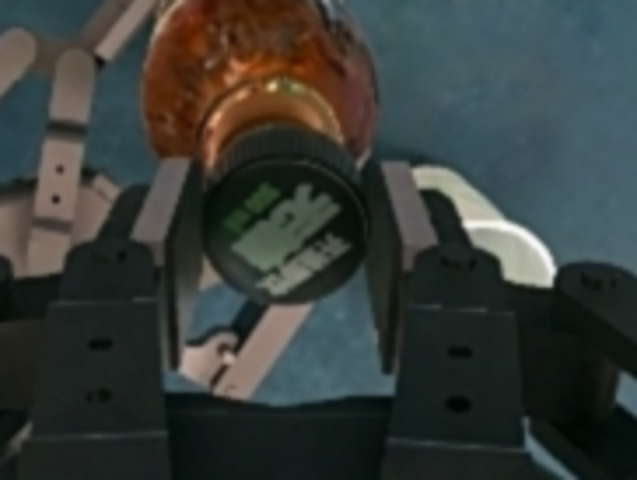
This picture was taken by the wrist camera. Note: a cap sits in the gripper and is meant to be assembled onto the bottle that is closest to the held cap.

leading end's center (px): [284, 198]
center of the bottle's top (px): [273, 171]
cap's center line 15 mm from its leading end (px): [283, 232]
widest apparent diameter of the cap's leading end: 159 px
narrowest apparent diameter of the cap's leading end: 145 px
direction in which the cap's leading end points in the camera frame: [0.06, -0.29, 0.95]
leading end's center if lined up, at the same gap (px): [276, 197]
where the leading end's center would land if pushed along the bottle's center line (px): [281, 171]
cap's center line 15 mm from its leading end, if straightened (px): [289, 231]
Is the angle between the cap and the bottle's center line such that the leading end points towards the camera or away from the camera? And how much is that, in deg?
0°
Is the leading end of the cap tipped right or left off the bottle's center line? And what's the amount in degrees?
right, 4°
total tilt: 4°
